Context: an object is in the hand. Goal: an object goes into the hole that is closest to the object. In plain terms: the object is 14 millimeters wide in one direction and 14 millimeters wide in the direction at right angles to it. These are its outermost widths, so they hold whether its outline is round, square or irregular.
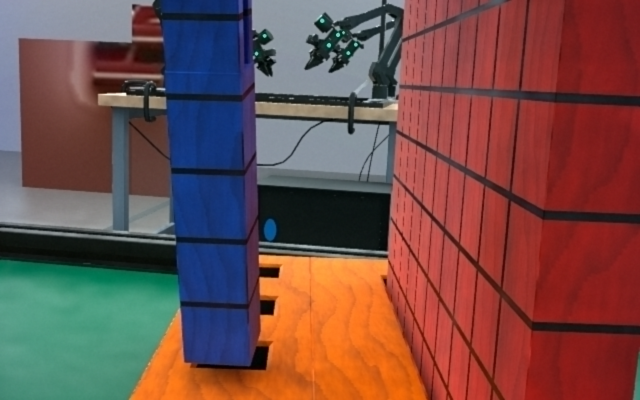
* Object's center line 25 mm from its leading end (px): (219, 240)
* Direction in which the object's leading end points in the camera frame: [-0.01, 0.94, 0.34]
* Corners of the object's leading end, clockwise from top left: (199, 328), (261, 331), (250, 367), (183, 363)
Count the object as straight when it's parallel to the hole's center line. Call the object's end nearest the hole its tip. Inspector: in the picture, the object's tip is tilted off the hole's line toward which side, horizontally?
Right
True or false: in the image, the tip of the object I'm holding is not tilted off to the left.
True
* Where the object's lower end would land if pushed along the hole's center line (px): (223, 369)
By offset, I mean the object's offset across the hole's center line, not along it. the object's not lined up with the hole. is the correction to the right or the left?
to the right
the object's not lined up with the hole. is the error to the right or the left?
to the left
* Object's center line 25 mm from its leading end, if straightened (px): (226, 234)
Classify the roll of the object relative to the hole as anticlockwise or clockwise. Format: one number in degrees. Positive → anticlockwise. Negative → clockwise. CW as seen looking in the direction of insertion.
-5
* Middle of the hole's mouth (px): (234, 353)
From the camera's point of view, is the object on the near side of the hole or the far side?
The near side.
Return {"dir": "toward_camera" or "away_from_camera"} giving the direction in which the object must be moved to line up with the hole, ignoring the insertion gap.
{"dir": "away_from_camera"}
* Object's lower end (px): (223, 347)
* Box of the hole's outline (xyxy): [192, 339, 271, 369]
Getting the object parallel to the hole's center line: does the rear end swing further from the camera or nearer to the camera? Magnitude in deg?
10° further
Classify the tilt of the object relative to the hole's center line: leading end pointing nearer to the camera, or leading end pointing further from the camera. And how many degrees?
10° further
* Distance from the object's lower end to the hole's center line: 8.9 mm
